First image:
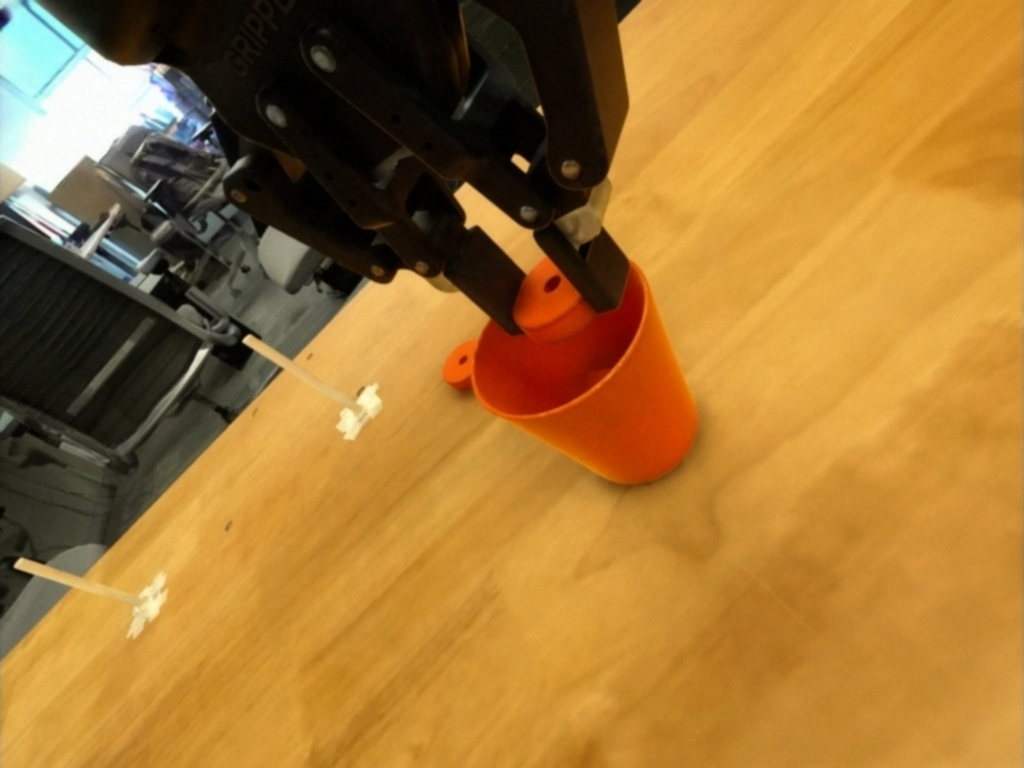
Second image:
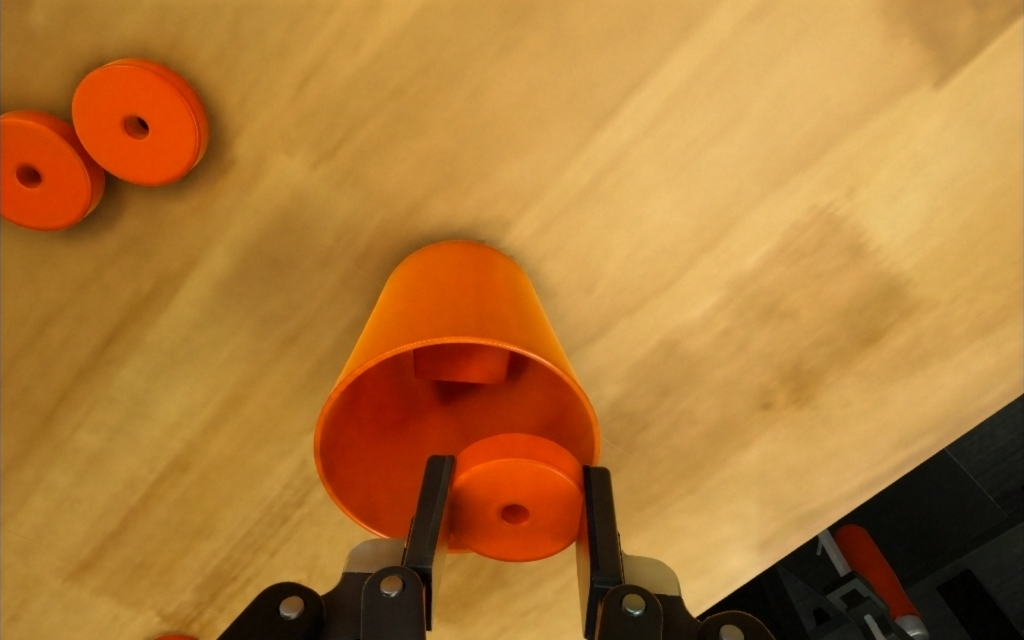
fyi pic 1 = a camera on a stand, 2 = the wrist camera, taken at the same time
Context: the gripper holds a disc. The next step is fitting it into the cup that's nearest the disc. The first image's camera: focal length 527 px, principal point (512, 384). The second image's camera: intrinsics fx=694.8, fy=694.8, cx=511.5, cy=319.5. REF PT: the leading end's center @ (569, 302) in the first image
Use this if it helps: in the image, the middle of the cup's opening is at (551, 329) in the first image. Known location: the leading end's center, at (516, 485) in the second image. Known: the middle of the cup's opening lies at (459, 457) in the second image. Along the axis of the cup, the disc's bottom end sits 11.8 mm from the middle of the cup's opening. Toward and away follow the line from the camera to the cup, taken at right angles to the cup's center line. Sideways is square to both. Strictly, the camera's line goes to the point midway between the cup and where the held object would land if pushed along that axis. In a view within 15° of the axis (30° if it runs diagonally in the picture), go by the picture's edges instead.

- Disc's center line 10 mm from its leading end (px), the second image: (515, 514)
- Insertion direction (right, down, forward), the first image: [0.57, 0.53, 0.64]
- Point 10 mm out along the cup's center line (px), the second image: (459, 483)
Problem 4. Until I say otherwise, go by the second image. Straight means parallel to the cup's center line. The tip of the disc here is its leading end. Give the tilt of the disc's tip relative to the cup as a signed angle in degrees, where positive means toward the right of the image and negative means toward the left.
+6°
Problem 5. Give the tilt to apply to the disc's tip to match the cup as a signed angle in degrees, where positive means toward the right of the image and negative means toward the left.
-6°
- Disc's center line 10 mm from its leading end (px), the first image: (552, 284)
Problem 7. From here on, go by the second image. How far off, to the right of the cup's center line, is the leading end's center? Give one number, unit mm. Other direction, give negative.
15.0
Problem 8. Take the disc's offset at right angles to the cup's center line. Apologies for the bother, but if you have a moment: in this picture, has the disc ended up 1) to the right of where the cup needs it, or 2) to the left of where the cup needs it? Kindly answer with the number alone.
1
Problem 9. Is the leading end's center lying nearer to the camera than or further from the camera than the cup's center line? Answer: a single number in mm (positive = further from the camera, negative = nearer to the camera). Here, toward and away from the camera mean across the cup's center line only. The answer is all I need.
0.3
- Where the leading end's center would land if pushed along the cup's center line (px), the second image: (513, 454)
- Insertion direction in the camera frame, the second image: [-0.07, -0.52, 0.85]
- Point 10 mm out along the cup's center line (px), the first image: (537, 313)
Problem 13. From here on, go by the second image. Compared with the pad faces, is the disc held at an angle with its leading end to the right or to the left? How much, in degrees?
0°
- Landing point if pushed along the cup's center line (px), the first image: (585, 322)
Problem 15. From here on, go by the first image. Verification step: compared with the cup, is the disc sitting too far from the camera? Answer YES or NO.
NO
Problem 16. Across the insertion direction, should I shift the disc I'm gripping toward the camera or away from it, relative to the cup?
I should shift it away from the camera.
